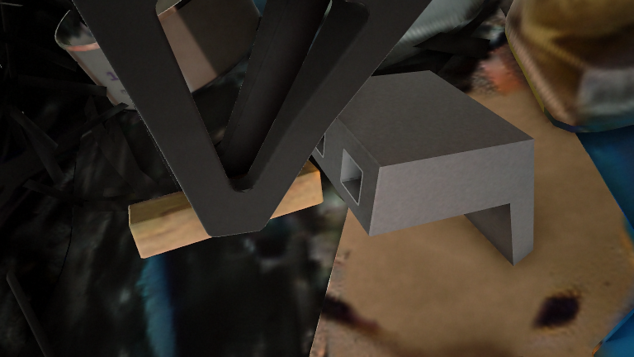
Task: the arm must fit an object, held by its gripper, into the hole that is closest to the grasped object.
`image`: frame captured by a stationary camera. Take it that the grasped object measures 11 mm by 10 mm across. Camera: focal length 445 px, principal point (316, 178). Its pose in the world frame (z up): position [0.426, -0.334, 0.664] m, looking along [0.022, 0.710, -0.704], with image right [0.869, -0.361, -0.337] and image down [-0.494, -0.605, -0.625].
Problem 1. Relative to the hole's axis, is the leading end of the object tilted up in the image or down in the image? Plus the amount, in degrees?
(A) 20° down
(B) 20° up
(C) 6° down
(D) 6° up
D
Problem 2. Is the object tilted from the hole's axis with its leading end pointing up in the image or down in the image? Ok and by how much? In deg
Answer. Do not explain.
up, 6°
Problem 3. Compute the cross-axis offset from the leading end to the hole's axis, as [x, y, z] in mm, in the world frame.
[-0.7, -0.2, -1.4]
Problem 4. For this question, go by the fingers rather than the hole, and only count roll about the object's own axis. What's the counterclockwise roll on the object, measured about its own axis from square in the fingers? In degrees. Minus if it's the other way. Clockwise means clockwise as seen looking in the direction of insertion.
+6
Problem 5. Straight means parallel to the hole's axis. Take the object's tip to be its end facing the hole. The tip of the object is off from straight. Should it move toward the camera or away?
away
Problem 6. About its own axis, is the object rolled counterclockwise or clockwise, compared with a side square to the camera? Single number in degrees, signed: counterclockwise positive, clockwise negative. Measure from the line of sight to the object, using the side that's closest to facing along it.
-29
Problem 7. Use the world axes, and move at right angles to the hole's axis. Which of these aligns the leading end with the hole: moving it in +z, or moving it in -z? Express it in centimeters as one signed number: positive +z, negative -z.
-0.1
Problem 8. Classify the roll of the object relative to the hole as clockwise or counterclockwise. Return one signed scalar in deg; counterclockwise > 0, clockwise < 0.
+10
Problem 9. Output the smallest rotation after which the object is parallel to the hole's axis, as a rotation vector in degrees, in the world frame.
[-1, 6, -2]
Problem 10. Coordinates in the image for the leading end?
(314, 179)
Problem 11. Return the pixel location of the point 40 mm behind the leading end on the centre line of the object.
(168, 222)
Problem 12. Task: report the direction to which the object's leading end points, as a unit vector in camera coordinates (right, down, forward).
[0.92, -0.27, 0.28]
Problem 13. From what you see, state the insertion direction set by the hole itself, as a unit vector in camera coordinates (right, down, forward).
[0.93, -0.17, 0.33]
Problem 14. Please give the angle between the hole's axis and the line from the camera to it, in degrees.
66°
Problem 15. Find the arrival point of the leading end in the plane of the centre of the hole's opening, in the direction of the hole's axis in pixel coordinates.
(351, 172)
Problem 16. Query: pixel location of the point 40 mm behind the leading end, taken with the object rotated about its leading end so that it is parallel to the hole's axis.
(164, 206)
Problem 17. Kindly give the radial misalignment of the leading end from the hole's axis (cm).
0.2 cm
